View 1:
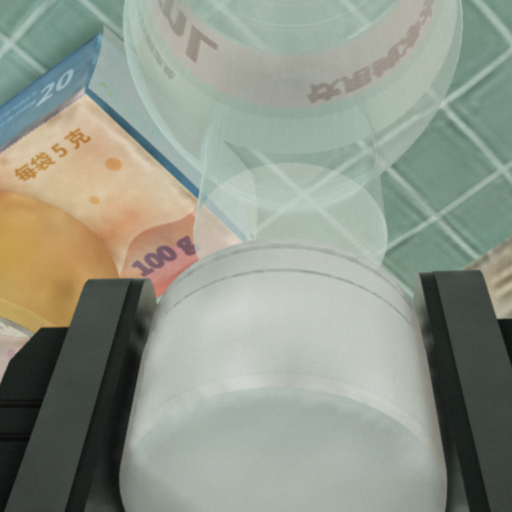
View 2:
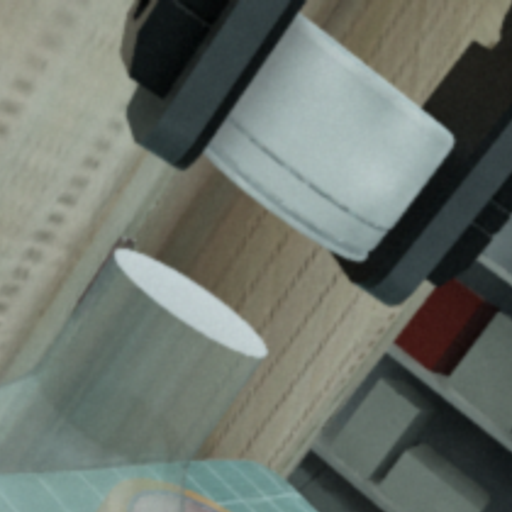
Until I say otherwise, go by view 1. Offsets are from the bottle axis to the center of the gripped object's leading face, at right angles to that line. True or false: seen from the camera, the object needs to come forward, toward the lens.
False
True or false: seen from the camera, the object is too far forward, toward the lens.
True
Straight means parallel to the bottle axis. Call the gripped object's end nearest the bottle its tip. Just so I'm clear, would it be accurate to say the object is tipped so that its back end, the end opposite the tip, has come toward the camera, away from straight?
Yes
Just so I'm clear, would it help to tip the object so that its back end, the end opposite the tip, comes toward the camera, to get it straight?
No
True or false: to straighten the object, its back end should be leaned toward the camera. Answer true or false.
false
